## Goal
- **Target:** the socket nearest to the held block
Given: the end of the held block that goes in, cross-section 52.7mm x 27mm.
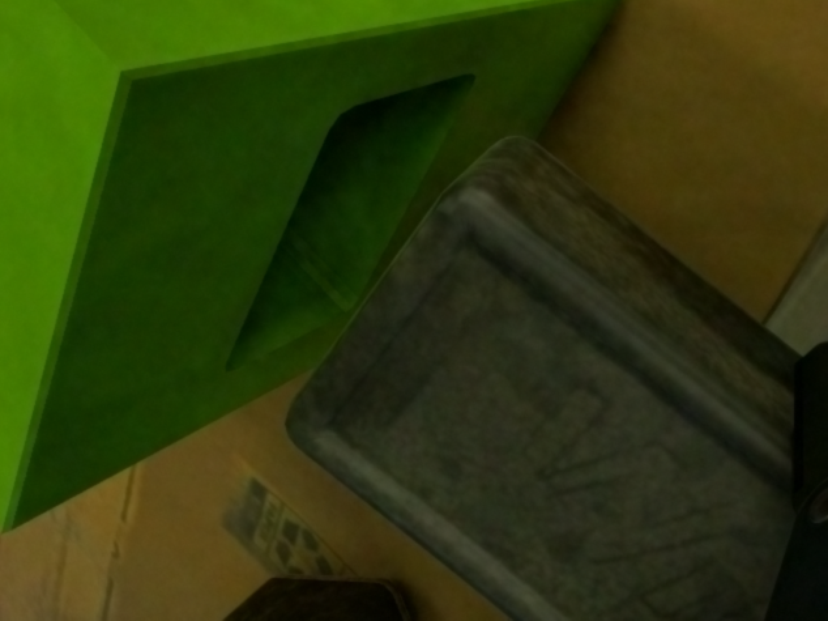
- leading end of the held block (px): [389, 270]
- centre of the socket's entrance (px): [346, 228]
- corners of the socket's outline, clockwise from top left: [338, 107], [480, 70], [351, 311], [220, 376]
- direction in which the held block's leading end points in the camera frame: [-0.78, -0.63, -0.02]
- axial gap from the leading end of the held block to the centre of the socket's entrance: 11.0 mm
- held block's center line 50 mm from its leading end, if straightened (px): [638, 523]
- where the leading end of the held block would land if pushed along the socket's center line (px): [341, 221]
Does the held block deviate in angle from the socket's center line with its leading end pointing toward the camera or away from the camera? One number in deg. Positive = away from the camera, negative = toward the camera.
-16
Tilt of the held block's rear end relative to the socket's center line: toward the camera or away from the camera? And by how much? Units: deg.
away, 16°
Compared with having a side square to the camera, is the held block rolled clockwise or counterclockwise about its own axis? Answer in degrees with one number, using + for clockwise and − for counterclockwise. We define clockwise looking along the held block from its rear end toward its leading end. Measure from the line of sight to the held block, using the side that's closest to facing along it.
-31
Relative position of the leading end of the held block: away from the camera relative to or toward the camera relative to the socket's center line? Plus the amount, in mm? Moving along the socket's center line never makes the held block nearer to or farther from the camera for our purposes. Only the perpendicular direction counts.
toward, 3.4 mm
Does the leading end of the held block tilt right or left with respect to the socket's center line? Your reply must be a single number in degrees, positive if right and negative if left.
-7
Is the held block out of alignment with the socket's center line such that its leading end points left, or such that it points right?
left
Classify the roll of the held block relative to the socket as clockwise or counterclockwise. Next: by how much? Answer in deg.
clockwise, 11°
